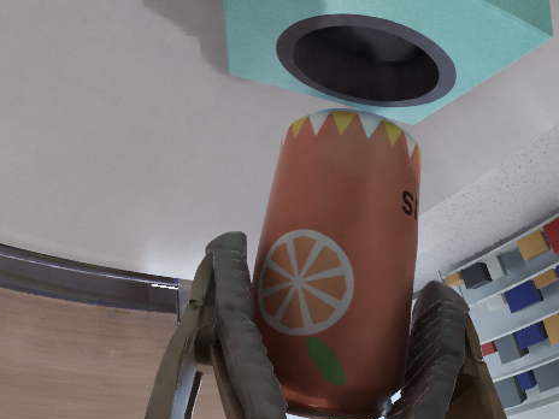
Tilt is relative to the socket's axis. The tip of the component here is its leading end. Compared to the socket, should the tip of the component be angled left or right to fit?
Right.
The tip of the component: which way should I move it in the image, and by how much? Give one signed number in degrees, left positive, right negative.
-3°
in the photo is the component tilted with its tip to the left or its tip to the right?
left
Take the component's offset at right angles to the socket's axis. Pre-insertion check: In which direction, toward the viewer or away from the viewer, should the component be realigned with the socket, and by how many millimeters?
Toward the viewer, 18 mm
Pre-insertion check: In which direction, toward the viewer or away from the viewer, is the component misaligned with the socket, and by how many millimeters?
Away from the viewer, 18 mm
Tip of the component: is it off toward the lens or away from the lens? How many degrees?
Away from the lens, 12°
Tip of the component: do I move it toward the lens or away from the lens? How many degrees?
Toward the lens, 12°
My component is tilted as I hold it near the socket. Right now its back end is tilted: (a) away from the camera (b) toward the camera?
b
